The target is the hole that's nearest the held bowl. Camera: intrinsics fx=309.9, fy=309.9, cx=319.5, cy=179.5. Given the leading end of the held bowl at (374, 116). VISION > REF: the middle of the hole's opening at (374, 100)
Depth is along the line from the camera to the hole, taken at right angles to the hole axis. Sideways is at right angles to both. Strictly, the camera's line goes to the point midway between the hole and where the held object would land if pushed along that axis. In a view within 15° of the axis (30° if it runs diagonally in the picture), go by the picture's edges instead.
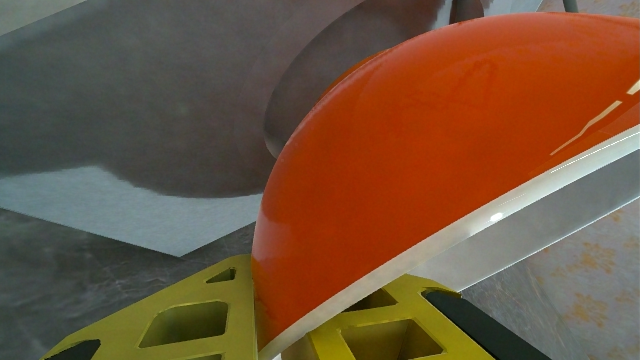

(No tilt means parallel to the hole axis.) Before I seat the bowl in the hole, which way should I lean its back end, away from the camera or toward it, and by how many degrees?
Away from the camera, by 6 degrees.

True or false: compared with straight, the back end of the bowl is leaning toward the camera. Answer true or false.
true

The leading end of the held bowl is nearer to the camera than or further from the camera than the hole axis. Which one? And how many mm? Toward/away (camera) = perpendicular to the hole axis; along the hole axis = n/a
nearer, 5 mm

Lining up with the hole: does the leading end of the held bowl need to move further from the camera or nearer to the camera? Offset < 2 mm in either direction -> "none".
further
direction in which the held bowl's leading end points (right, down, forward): [-0.38, -0.78, 0.49]
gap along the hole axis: 8 mm
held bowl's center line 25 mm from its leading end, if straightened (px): (413, 176)
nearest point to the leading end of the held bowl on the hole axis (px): (385, 117)
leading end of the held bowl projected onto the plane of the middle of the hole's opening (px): (363, 99)
